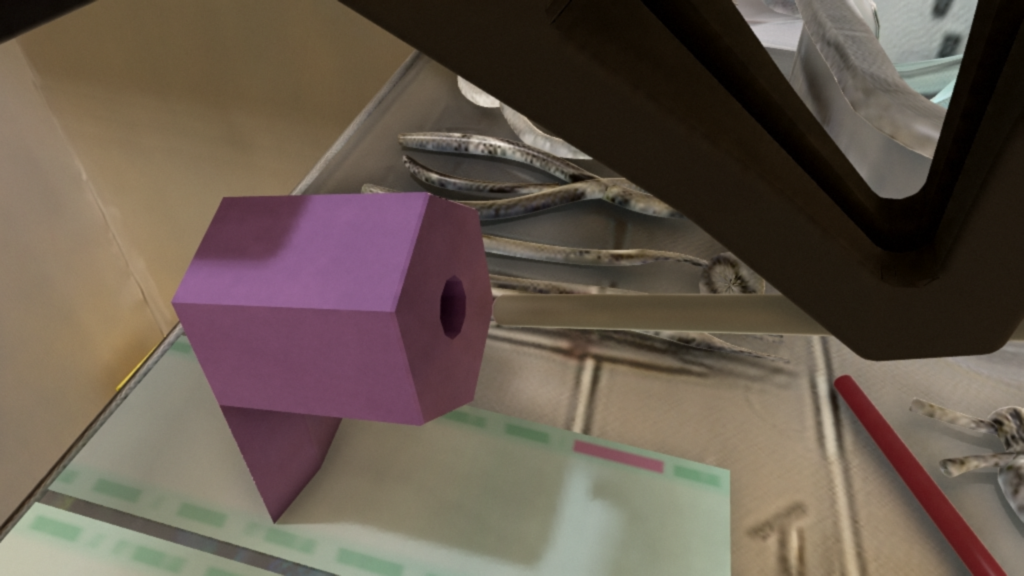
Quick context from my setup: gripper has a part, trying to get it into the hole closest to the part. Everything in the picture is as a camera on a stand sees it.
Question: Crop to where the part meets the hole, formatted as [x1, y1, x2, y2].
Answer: [390, 190, 660, 460]
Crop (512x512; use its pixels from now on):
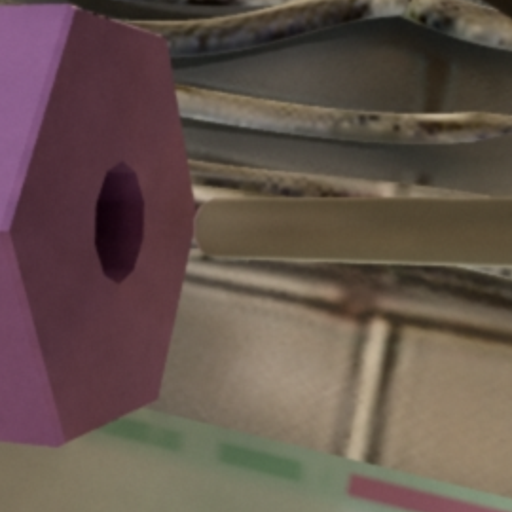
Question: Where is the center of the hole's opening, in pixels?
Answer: [120, 222]
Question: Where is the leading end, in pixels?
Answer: [206, 227]
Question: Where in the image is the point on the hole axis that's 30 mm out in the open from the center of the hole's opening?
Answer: [458, 235]
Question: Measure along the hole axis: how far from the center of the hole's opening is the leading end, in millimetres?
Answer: 7 mm
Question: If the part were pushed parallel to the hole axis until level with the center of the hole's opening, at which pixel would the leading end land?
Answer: [131, 224]
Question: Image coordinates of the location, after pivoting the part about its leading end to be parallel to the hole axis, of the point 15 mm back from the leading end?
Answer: [370, 234]
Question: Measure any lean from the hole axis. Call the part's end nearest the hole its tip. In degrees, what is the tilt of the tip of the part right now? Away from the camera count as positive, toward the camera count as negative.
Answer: +11°
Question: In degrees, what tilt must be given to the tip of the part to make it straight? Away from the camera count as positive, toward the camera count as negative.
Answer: -11°
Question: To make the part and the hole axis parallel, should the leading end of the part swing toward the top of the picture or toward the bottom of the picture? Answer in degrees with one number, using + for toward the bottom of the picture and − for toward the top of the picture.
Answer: -1
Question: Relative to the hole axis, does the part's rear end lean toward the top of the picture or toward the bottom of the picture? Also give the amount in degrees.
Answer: 1° up
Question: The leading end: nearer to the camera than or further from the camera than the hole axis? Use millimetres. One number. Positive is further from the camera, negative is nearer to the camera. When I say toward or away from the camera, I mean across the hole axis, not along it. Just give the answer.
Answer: 3
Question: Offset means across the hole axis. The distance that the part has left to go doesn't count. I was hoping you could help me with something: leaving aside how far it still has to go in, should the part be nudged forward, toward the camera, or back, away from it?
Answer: forward
